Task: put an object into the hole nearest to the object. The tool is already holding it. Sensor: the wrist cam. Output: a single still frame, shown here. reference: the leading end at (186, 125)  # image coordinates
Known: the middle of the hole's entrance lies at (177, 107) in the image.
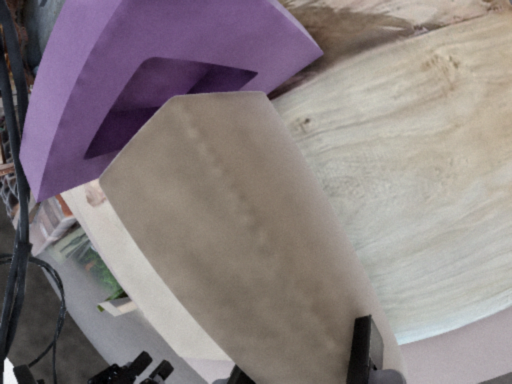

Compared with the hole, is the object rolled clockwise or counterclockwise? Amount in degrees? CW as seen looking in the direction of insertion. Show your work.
Across its leading end, its midline runs from (152, 155) to (231, 89)
Matched to the hole, that would run from (154, 154) to (230, 89)
So it's rolled about 2° clockwise
=> clockwise, 2°
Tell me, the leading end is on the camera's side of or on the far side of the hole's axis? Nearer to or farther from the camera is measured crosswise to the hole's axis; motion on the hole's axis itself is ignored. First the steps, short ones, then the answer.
Leading end at (186, 125), hole at (177, 107)
Gap along the axis ≈ 7.5 mm
Pushed straight in, it lands at (177, 110)
Its miss has a component of 2.5 px away from the camera
Scale that way ≈ 0.87 px/mm
Offset = 2.5 / 0.87 = 2.9 mm
=> far side
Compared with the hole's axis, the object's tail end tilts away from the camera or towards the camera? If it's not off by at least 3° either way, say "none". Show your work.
Leading end at (186, 125)
50 mm back along its center line: (252, 229)
If it were straight, that would be at (253, 231)
The difference has a component of 1.7 px away from the camera
At about 0.46 px/mm, that's 1.7 / 0.46 = 3.7 mm
Its tail end leans asin(3.7 / 50) = 4° that way, so its leading end points towards the camera
=> away
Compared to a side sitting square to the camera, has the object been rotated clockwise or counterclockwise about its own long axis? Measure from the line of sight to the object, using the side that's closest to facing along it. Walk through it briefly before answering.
Across its leading end, its midline runs from (152, 155) to (231, 89)
Square to the camera, that would run from (136, 159) to (238, 94)
So it's rolled about 35° counterclockwise
=> counterclockwise
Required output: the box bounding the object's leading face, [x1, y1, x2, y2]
[94, 88, 262, 180]
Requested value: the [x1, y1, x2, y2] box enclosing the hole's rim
[80, 56, 260, 161]
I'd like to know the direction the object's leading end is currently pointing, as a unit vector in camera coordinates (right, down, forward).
[-0.53, -0.84, -0.14]
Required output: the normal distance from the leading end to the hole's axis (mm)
2.9 mm
